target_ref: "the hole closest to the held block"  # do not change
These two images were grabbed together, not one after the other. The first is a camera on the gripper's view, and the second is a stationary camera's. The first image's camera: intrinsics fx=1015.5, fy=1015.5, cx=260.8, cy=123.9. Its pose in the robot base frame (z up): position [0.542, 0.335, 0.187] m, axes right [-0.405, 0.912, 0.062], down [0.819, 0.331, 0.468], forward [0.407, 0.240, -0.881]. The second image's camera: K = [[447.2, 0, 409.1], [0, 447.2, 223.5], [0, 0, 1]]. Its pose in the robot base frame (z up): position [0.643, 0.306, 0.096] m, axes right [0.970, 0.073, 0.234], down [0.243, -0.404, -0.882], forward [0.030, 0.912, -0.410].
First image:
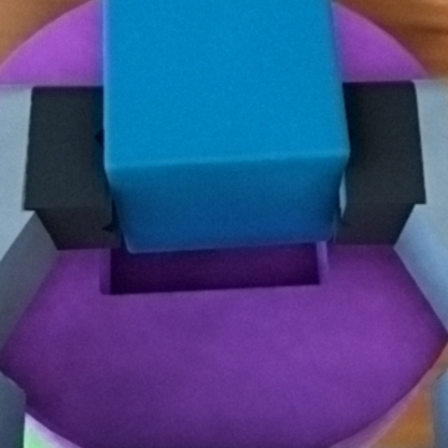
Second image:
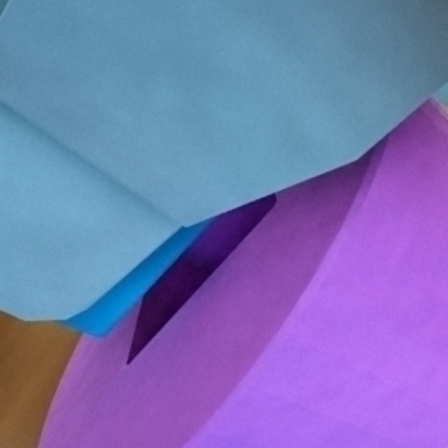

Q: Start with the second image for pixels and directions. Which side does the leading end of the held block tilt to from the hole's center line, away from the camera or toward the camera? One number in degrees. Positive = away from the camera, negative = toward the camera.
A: 1
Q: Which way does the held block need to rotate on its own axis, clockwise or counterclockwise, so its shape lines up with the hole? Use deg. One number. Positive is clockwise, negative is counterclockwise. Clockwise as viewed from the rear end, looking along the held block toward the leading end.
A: 1
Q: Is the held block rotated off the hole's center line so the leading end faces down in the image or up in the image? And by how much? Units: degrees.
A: down, 1 degree
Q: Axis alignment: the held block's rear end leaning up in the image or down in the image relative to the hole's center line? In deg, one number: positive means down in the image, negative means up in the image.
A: -1
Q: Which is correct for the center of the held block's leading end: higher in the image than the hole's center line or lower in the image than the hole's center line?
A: lower
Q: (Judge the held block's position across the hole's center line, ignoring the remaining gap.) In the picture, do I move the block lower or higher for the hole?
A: Move it higher in the picture.
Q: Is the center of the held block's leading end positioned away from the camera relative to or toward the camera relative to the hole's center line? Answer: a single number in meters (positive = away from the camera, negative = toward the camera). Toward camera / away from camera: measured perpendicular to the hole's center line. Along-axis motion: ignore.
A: 0.0032
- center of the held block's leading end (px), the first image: [224, 162]
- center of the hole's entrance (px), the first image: [211, 190]
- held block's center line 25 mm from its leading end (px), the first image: [222, 75]
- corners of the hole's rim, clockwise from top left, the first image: [102, 105], [311, 96], [330, 284], [99, 295]
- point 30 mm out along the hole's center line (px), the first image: [206, 86]
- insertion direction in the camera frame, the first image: [-0.02, 0.48, 0.88]
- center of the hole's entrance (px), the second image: [203, 228]
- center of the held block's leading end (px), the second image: [173, 223]
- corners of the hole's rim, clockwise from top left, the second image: [260, 127], [277, 202], [125, 368], [155, 245]
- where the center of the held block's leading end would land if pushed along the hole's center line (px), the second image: [193, 234]
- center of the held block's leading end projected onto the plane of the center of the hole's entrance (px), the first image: [225, 172]
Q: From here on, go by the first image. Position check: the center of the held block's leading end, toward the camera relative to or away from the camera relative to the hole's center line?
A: away
